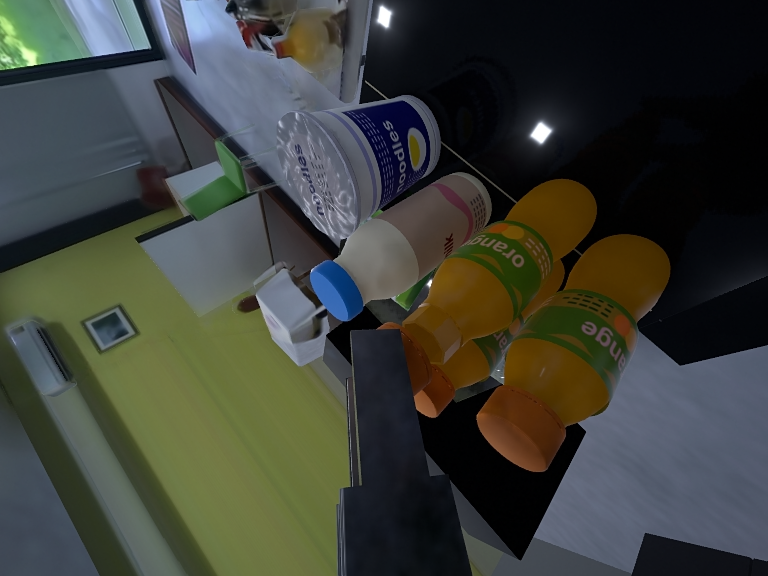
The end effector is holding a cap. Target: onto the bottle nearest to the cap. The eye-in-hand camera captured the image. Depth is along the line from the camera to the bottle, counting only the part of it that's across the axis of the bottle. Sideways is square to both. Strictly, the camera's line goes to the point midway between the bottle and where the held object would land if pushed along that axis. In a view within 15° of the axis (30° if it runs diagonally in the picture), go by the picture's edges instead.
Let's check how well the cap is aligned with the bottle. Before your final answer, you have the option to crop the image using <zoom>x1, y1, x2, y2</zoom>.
<zoom>370, 270, 490, 390</zoom>
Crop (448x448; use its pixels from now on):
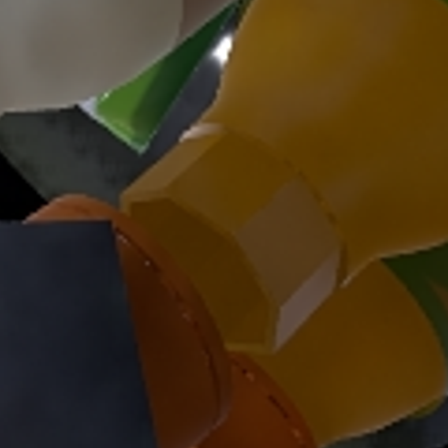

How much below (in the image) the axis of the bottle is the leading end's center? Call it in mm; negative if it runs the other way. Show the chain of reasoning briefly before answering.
Leading end at (132, 311), bottle at (195, 272)
Gap along the axis ≈ 10.7 mm
Pushed straight on, it lands at (189, 256)
Its miss has a component of 15.3 px toward the top of the picture
Scale that way ≈ 8.18 px/mm
Offset = 15.3 / 8.18 = 1.9 mm
So: -1.9

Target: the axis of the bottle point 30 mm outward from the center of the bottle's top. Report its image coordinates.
(24, 437)

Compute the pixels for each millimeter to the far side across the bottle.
3.6

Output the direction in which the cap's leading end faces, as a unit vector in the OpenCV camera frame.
[0.74, -0.43, 0.51]

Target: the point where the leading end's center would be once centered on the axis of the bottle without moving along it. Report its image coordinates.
(138, 327)
